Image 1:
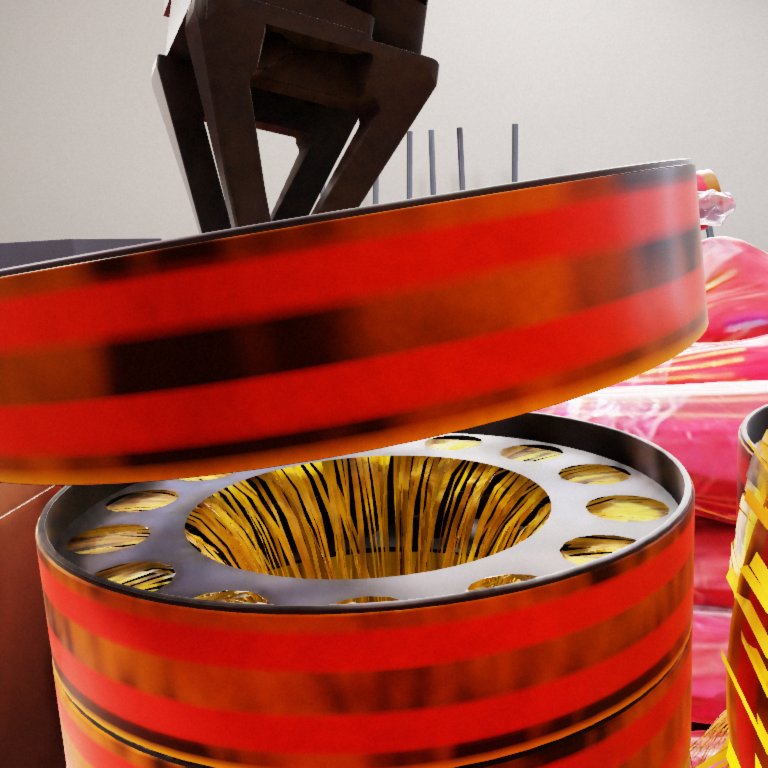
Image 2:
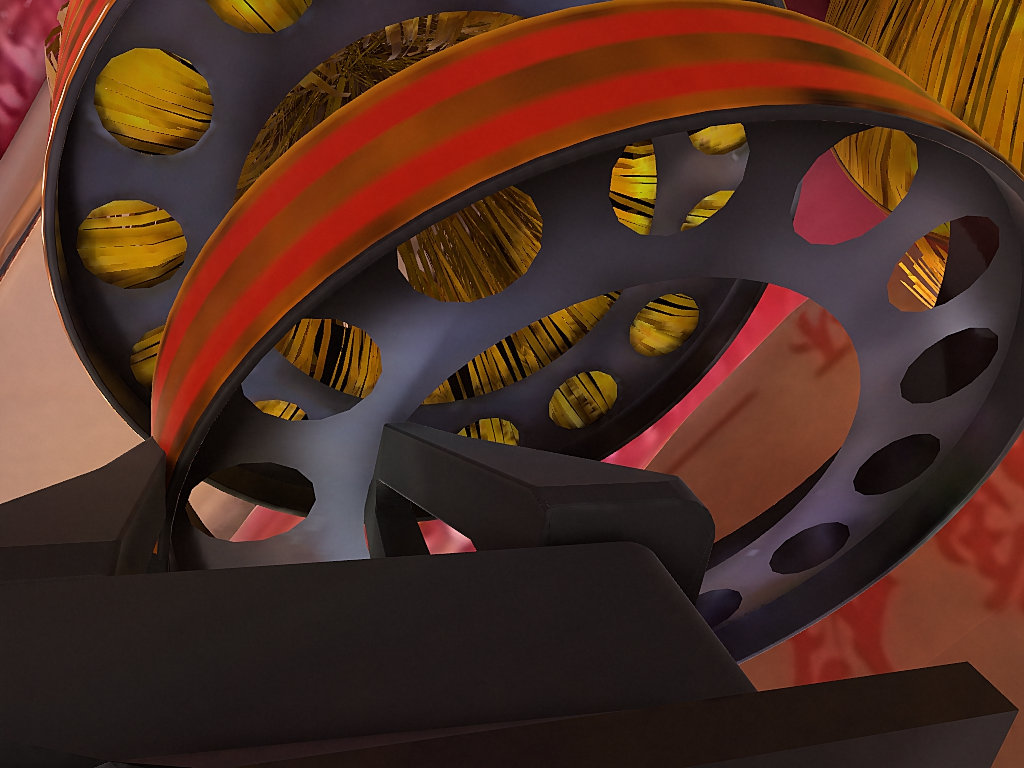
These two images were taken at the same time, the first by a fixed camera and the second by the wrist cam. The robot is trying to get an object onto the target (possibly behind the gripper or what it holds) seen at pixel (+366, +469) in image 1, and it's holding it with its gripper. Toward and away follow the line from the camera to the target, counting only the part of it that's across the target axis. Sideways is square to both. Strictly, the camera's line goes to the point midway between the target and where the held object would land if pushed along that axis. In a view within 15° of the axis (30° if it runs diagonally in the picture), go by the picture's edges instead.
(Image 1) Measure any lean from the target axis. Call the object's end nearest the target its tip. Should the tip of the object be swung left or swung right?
It should be swung left.
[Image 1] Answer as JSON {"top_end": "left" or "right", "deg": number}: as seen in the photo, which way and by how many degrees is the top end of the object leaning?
{"top_end": "left", "deg": 6}
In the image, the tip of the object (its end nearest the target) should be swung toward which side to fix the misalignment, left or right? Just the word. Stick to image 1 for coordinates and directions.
left
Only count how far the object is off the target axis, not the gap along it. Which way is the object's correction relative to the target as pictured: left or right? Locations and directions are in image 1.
Right
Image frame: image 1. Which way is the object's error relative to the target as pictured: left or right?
Left
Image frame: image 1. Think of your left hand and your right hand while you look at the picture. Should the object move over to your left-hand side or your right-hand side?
It should move over to the right-hand side.
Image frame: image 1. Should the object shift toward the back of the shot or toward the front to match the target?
Toward the back
